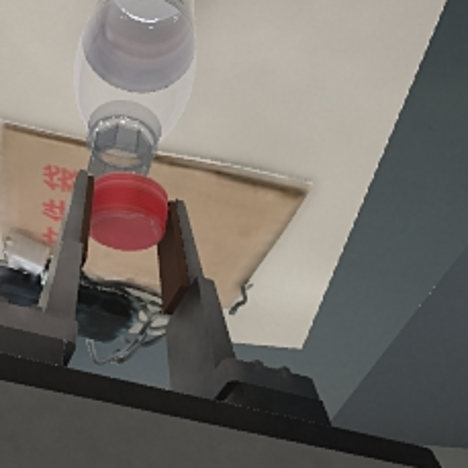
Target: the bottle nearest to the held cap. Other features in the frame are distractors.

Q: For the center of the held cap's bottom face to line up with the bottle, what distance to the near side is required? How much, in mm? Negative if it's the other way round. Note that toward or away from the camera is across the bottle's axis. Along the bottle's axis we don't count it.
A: 2.3
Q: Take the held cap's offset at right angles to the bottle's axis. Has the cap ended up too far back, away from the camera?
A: Yes
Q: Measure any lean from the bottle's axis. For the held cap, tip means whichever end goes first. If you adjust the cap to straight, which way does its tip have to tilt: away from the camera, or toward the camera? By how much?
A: Away from the camera, 7 degrees
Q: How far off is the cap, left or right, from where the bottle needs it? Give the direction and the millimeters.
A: 6.0 mm right
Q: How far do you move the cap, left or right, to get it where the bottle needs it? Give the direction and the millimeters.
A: 6.0 mm left
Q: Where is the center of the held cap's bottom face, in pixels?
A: (128, 195)
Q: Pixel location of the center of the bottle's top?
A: (118, 169)
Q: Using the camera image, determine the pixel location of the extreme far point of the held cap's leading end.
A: (125, 215)
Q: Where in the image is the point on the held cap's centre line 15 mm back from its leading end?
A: (124, 227)
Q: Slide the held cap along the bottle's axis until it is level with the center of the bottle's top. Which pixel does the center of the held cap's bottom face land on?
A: (131, 175)
